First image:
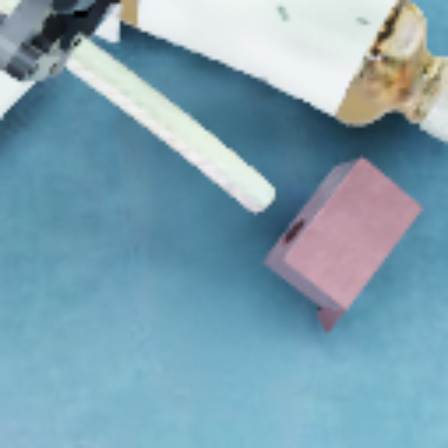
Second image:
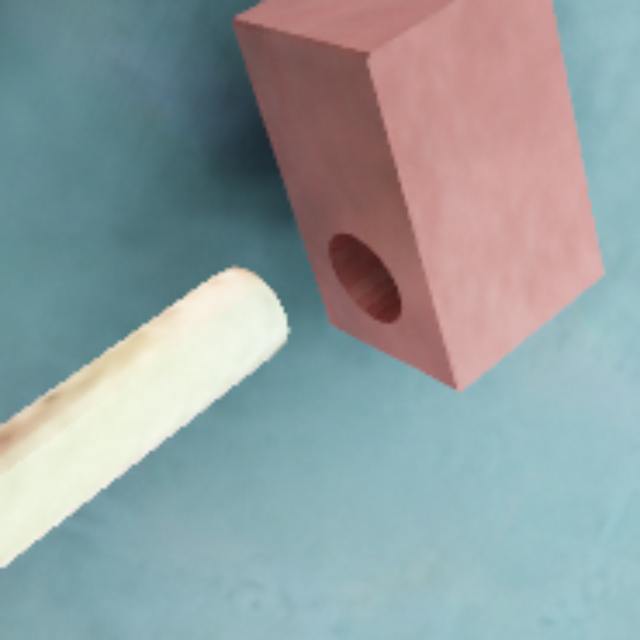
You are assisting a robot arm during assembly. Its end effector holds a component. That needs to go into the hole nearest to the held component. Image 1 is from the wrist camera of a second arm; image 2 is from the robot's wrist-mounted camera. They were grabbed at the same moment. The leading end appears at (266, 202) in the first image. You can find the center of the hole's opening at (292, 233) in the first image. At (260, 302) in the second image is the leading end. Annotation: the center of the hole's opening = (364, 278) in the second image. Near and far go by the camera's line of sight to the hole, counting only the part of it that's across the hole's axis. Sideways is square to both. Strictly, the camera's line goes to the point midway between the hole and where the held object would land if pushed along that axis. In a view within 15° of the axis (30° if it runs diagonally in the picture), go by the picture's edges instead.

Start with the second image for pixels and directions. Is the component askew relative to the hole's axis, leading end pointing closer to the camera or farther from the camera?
Farther
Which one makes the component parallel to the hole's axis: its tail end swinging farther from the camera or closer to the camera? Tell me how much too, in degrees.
Farther, 6.4 deg
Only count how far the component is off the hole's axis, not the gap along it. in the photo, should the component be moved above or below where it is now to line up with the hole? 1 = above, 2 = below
2
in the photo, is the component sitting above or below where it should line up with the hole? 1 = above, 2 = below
1
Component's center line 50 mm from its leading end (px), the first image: (181, 132)
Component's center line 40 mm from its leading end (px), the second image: (58, 452)
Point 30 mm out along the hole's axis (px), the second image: (222, 381)
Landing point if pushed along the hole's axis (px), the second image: (341, 246)
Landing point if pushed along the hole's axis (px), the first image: (296, 225)
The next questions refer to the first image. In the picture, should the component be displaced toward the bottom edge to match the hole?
Yes
